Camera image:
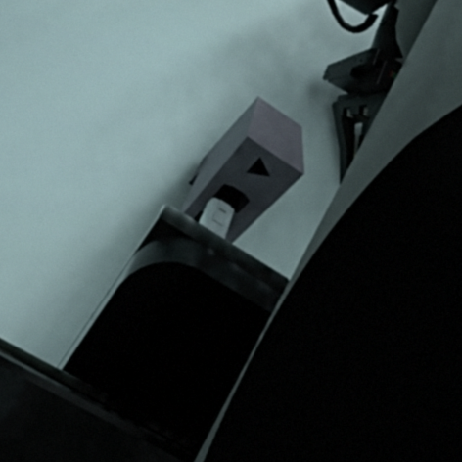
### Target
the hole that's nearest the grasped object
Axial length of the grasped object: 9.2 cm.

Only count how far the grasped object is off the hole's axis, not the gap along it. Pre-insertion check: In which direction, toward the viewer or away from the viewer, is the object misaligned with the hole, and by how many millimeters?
Away from the viewer, 3 mm
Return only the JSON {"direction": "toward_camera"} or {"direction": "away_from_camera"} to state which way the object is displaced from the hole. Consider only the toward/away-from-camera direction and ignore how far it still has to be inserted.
{"direction": "away_from_camera"}
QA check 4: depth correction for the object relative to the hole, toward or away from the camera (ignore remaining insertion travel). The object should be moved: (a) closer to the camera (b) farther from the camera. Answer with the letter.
a
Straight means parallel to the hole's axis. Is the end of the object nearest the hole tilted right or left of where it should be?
right
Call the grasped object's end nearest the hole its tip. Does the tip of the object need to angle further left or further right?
Further left
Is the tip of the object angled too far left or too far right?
Too far right
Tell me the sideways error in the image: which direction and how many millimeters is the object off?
Left, 3 mm
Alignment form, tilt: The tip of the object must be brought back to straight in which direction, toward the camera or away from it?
The tip must be brought back 12.3° away from the camera.
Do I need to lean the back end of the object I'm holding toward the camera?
Yes.
